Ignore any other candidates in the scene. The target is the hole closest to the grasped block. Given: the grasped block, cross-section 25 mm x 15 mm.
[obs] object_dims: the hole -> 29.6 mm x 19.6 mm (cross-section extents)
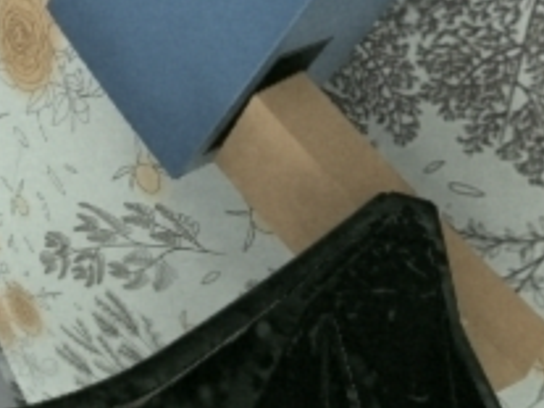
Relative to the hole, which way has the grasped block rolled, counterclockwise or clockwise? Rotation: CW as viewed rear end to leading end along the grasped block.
counterclockwise
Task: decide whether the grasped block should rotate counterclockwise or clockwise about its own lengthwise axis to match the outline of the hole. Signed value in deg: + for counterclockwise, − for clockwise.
-11.0
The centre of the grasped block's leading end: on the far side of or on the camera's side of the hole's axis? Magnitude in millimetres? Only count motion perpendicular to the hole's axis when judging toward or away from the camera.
Unclear from this view: probably between 4 mm to the camera's side and 6 mm to the far side. I'd look again from closer, or from another side.
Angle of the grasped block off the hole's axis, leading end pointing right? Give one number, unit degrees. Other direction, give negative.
0.5
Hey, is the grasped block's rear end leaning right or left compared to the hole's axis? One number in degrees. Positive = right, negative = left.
-0.5
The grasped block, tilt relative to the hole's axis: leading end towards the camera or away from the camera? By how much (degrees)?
away, 1.2 deg
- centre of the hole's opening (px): (268, 96)
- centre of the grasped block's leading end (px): (256, 116)
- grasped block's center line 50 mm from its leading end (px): (418, 292)
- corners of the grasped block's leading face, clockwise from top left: (253, 93), (303, 69), (258, 135), (211, 161)
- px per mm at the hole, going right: 4.6
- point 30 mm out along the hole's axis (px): (363, 199)
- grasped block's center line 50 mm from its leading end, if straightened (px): (419, 290)
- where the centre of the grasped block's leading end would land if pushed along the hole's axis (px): (250, 109)
